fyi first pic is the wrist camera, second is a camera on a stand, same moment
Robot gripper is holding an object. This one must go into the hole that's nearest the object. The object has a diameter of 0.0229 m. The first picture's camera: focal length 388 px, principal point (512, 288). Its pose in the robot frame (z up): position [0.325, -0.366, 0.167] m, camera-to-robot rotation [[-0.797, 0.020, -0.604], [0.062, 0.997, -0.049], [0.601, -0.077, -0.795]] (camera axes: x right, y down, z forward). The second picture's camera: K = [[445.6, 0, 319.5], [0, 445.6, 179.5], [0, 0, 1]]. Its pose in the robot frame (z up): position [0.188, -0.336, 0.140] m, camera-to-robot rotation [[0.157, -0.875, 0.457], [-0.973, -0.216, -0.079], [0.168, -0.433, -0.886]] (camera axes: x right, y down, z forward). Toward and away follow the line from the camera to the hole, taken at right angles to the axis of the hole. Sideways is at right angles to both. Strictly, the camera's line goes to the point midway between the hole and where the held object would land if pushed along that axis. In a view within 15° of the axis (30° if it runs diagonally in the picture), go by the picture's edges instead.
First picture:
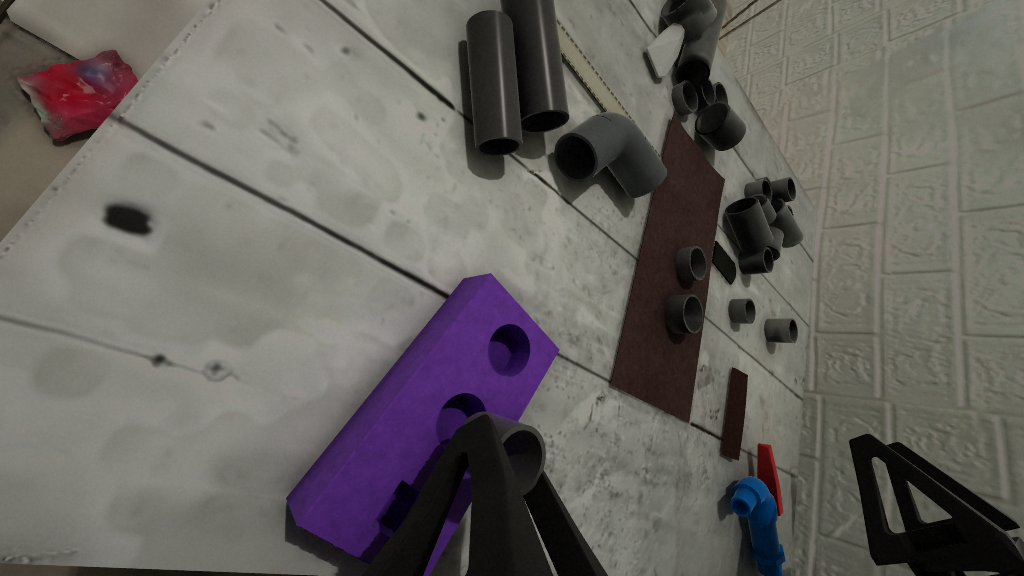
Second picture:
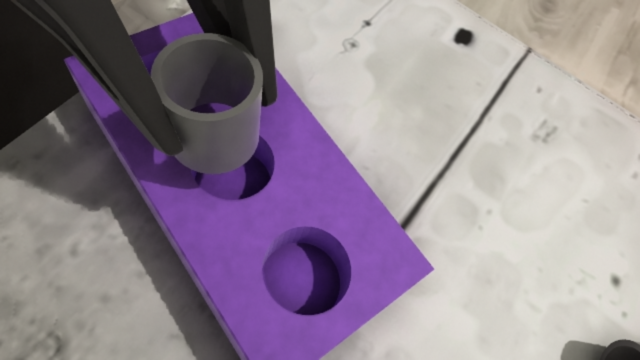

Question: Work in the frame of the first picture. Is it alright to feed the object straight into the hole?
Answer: No. Shift the object 4.1 mm up in the image and 2.6 mm towards the camera. Then guide it straight in.
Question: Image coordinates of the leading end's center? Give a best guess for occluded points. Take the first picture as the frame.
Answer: (480, 442)
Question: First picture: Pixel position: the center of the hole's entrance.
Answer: (462, 422)
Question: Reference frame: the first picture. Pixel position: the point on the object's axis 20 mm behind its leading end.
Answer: (512, 457)
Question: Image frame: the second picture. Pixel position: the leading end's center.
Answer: (214, 134)
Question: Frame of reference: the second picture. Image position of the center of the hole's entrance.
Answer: (233, 161)
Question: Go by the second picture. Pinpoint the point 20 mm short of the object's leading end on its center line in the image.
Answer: (209, 86)
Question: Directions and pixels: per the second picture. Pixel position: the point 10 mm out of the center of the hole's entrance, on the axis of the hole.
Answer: (232, 144)
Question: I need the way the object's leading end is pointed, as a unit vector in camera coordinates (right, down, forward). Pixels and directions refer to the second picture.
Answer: [-0.16, 0.43, 0.89]
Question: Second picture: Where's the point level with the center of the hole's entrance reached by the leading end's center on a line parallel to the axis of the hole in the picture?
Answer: (216, 158)
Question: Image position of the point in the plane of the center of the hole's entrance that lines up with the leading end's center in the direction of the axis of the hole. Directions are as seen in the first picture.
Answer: (463, 434)
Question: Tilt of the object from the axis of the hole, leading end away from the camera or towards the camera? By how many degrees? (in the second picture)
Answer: away, 0.1 degrees
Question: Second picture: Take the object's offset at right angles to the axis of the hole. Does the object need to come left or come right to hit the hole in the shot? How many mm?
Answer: Right, 4.7 mm
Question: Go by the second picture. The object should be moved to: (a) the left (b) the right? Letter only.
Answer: b
